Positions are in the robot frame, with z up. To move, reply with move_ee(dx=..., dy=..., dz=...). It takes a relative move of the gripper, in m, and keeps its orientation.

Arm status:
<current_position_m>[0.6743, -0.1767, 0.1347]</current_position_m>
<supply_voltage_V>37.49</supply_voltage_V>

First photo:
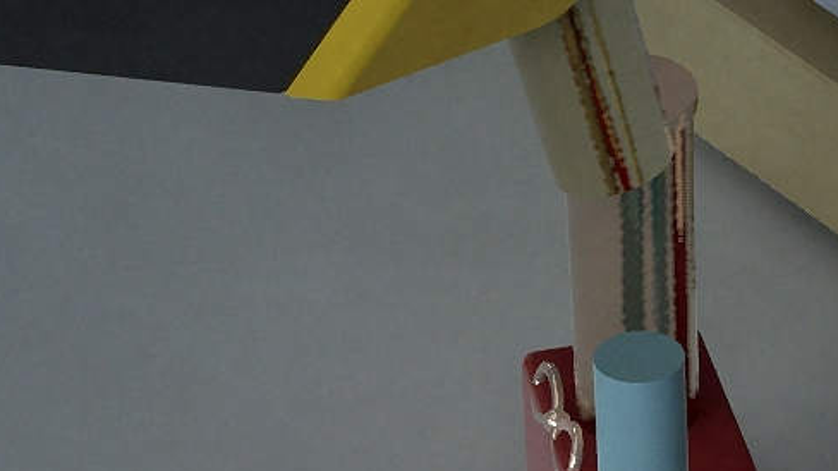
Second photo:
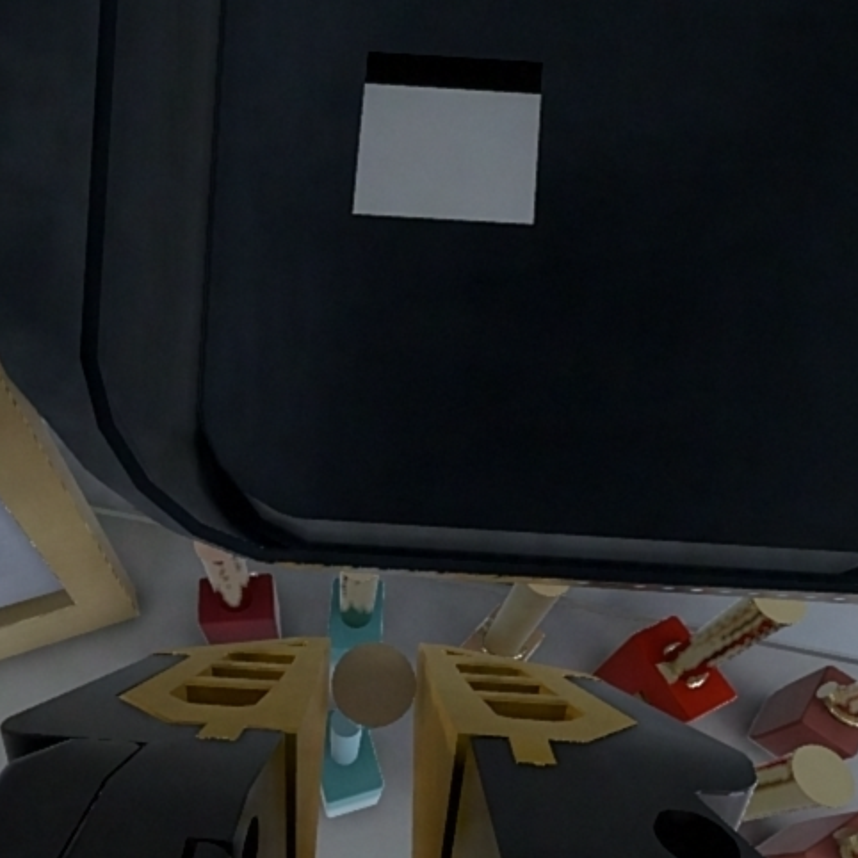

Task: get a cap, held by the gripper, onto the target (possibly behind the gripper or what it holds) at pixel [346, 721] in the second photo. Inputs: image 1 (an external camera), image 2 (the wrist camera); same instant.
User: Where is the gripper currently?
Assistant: [0.6743, -0.1767, 0.1347]
